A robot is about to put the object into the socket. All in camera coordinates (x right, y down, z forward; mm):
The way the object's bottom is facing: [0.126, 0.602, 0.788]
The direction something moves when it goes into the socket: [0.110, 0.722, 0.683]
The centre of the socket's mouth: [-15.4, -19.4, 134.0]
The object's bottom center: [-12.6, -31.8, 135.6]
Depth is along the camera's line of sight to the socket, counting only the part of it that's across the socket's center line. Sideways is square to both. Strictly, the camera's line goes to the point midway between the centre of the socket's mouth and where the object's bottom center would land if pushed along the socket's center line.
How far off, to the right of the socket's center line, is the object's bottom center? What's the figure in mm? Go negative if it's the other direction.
5

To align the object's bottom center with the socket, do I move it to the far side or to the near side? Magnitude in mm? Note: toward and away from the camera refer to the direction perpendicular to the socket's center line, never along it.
Near side, 9 mm

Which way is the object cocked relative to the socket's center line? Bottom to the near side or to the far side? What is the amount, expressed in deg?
Far side, 9°

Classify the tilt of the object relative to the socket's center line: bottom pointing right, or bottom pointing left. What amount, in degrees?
Right, 3°
